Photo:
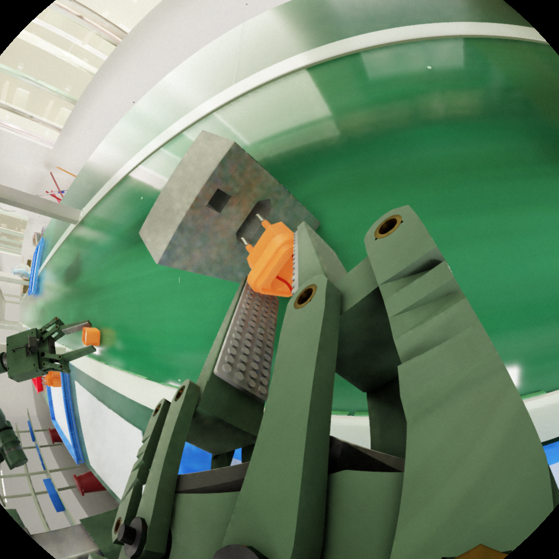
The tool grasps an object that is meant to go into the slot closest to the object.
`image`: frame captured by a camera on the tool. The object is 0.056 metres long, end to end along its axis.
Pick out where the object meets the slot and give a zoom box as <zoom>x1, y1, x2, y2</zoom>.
<zoom>180, 130, 330, 280</zoom>
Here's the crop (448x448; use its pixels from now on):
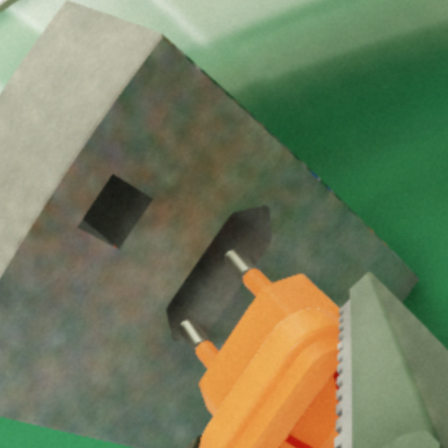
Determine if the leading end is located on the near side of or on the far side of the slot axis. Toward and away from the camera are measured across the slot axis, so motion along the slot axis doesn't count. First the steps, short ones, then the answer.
Leading end at (207, 290), slot at (220, 273)
Gap along the axis ≈ 2.3 mm
Pushed straight in, it lands at (200, 285)
Its miss has a component of 7.9 px to the near side
Scale that way ≈ 3.14 px/mm
Offset = 7.9 / 3.14 = 2.5 mm
Final answer: near side
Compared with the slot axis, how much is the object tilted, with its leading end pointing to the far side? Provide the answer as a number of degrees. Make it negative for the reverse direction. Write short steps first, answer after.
Leading end at (207, 290)
30 mm back along its center line: (281, 375)
If it were straight, that would be at (304, 368)
The difference has a component of 11.1 px to the near side
At about 2.92 px/mm, that's 11.1 / 2.92 = 3.8 mm
Its back end leans asin(3.8 / 30) = 7° that way, so its leading end points to the far side
Final answer: 7
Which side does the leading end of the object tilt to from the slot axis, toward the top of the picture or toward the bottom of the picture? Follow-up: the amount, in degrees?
7° up
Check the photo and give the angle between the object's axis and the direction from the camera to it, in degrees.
42
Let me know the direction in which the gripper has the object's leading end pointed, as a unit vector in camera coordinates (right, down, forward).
[-0.52, -0.64, 0.56]
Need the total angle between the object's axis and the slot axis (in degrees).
10
